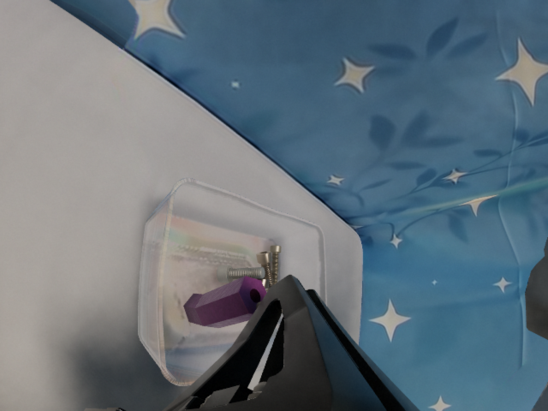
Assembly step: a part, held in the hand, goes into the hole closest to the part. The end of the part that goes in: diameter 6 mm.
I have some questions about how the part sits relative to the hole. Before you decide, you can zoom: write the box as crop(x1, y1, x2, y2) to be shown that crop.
crop(190, 260, 290, 360)
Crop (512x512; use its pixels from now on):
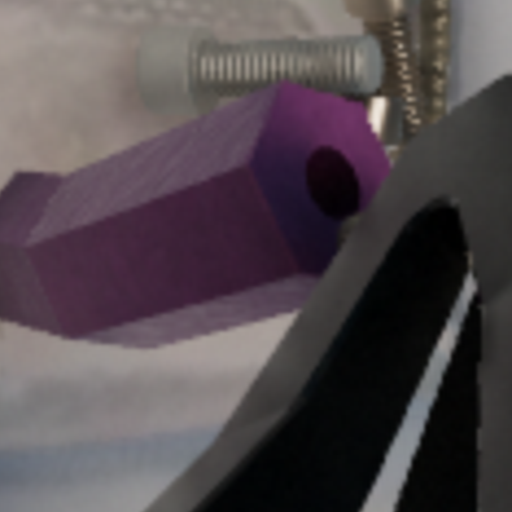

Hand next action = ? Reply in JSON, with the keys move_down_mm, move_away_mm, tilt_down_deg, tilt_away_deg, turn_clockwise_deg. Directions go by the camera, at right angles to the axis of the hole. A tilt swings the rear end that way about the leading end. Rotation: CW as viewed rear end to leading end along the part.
{"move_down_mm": -6.8, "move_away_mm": 3.0, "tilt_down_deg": -2, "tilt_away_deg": 10, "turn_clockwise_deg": 0}

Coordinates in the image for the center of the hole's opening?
(333, 183)

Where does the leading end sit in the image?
(356, 244)

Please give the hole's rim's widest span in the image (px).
78

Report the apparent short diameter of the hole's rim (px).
51

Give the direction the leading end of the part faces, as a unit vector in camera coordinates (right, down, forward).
[-0.65, 0.46, 0.61]

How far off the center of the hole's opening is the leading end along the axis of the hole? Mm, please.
2.6 mm

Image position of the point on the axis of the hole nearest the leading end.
(351, 177)

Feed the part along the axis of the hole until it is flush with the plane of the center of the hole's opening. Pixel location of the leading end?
(338, 250)
